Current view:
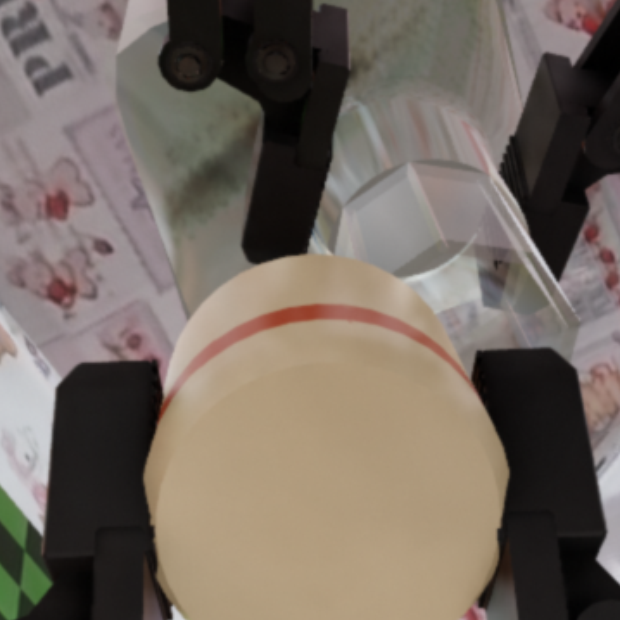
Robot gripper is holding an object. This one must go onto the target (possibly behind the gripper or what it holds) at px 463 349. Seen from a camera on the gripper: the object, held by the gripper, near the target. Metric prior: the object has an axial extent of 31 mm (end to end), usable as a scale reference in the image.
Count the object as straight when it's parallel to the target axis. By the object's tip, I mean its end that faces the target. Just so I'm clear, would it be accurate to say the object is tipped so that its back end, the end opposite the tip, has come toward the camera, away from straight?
Yes
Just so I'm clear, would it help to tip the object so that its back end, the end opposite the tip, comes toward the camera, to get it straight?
No
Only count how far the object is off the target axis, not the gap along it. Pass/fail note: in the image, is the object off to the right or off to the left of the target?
Off to the left
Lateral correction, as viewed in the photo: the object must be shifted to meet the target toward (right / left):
Right
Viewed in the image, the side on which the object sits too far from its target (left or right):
Left
